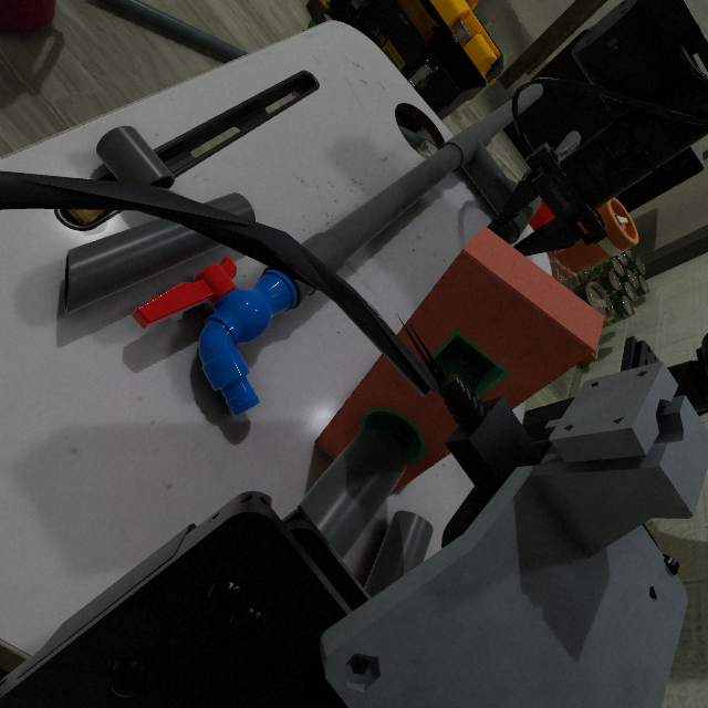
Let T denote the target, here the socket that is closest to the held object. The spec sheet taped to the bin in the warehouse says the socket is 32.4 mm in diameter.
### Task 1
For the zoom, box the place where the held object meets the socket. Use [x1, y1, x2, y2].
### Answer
[270, 370, 470, 570]
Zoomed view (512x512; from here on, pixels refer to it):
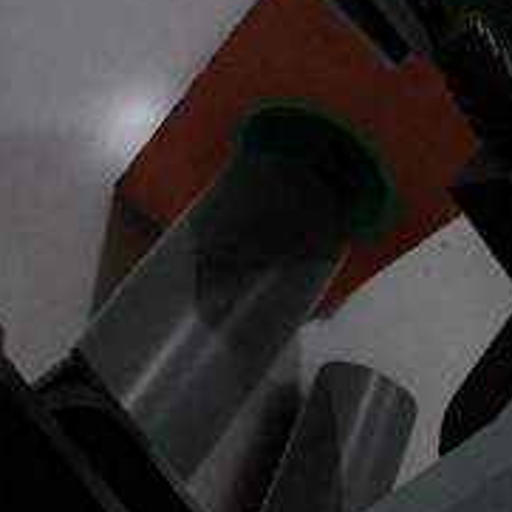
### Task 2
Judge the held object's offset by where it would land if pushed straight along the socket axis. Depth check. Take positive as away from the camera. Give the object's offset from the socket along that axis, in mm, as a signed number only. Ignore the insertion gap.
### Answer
+6
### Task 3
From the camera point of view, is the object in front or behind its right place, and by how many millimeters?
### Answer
Behind, 6 mm
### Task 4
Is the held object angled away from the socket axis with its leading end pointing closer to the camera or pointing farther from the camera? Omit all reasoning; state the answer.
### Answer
farther
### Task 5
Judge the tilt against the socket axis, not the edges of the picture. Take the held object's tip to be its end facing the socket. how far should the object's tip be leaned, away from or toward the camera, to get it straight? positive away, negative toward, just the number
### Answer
-6°
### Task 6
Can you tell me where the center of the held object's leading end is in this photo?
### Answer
x=285, y=212
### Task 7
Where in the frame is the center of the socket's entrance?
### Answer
x=312, y=169
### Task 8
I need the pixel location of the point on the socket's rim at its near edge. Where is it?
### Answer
x=340, y=127
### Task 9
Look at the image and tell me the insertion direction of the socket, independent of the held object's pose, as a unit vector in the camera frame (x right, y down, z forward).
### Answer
[0.51, -0.55, 0.66]
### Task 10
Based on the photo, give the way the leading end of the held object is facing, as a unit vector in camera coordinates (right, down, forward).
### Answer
[0.52, -0.46, 0.72]
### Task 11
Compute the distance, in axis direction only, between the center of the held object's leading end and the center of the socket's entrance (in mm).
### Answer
8
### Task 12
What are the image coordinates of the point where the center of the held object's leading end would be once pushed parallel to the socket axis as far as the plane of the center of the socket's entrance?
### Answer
x=303, y=184
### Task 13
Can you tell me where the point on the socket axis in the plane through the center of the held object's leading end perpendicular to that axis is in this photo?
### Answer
x=293, y=198
